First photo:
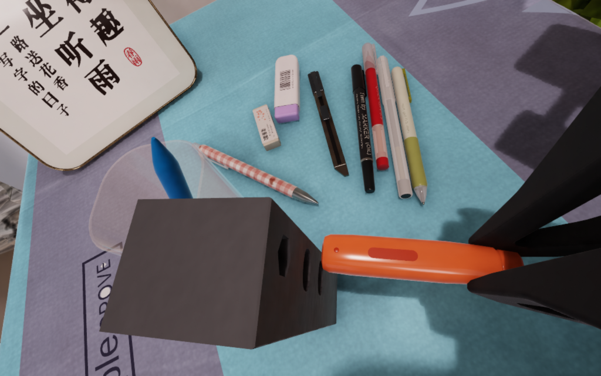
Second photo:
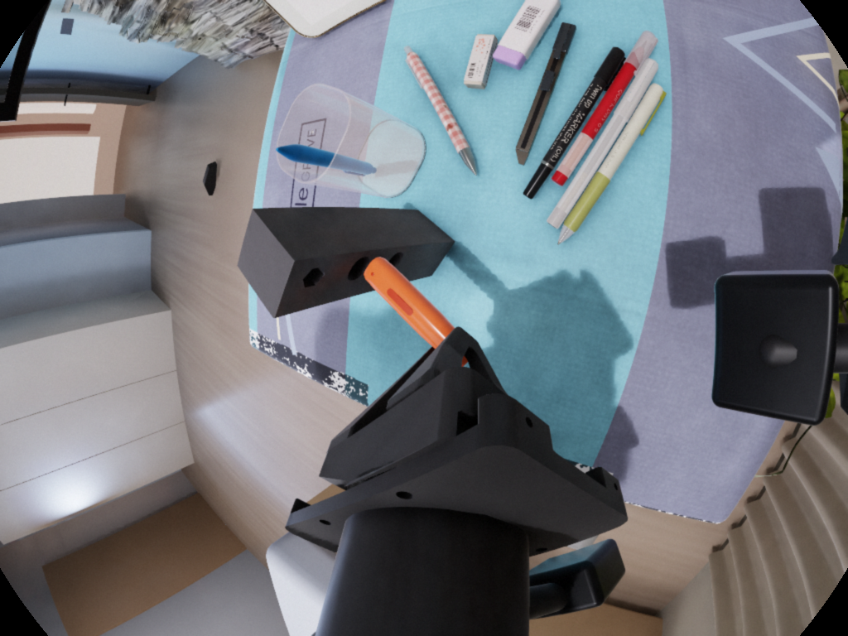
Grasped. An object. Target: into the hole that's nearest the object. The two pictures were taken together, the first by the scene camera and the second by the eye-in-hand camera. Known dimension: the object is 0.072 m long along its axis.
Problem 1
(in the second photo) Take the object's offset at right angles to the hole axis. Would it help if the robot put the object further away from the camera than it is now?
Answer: Yes
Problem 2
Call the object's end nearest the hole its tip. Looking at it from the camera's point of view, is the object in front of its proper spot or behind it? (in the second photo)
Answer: front
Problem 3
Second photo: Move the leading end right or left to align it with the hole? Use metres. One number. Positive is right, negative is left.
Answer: -0.006
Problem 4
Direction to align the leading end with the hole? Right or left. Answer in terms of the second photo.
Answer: left
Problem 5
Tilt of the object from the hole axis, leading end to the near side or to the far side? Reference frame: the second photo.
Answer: near side
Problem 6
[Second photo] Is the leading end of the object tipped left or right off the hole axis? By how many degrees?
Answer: 0°
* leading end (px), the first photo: (322, 252)
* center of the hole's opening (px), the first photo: (307, 269)
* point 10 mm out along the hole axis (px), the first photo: (331, 270)
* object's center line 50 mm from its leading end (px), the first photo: (453, 262)
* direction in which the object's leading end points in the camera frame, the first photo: [-0.98, -0.03, 0.20]
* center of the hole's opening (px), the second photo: (358, 268)
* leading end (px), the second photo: (371, 265)
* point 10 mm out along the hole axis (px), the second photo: (370, 280)
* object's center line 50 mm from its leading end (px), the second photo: (437, 330)
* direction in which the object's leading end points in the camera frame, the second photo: [-0.70, -0.69, 0.18]
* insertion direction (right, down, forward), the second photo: [-0.68, -0.69, 0.25]
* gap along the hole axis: 0.006 m
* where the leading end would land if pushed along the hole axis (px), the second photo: (364, 258)
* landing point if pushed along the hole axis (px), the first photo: (308, 252)
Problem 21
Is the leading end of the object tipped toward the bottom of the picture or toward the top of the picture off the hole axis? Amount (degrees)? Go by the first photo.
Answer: up, 3°
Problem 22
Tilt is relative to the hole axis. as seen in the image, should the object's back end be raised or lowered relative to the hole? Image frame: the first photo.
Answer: it should be raised.
